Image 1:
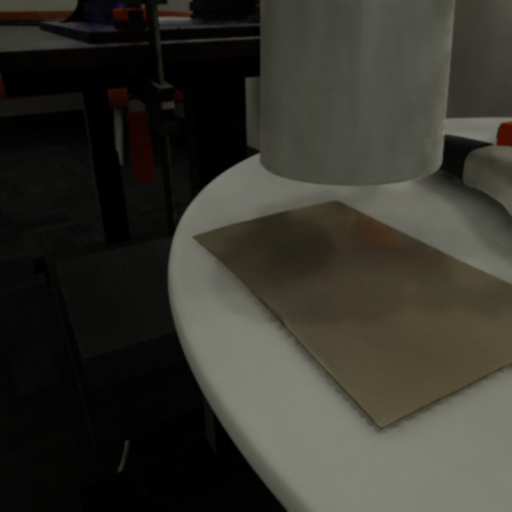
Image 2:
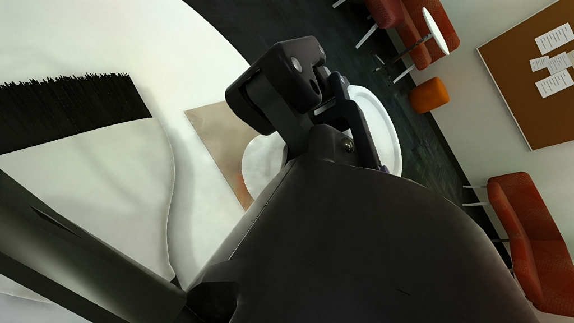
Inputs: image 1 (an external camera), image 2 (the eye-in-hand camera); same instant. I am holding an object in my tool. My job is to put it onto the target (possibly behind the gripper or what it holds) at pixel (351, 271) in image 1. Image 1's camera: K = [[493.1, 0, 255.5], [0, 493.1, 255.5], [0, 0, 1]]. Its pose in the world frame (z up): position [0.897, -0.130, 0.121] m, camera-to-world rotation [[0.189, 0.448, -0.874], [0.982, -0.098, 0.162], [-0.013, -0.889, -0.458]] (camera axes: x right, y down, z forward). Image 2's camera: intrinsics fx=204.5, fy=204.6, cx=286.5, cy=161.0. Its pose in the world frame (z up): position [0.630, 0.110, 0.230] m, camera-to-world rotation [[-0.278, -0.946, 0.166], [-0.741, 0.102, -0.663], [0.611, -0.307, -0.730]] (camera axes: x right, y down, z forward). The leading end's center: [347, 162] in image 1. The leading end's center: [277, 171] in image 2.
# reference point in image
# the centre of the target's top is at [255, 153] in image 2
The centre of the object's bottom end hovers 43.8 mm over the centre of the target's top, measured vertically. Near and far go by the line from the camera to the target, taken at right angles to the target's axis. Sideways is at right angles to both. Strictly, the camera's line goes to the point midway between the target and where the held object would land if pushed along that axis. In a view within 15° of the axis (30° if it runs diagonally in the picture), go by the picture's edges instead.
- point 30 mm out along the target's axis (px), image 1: [356, 214]
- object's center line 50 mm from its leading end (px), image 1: [352, 58]
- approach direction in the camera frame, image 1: [0.01, 0.89, 0.46]
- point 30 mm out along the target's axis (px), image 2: [267, 145]
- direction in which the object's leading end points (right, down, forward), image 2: [-0.63, 0.26, 0.73]
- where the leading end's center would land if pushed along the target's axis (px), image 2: [257, 180]
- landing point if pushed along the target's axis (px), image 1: [341, 238]
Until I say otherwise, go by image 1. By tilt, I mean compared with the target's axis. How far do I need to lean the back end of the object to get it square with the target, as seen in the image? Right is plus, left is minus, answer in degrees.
1.7°
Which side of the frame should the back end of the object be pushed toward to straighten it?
Right
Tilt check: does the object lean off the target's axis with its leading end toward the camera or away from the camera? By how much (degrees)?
toward, 2.7°
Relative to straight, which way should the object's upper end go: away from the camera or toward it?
Its upper end should go toward the camera.
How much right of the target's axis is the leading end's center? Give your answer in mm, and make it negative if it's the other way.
-6.5
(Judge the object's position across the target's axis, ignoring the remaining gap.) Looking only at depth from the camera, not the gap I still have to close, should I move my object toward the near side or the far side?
Toward the near side.
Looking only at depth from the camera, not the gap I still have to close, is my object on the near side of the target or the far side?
It's on the far side.
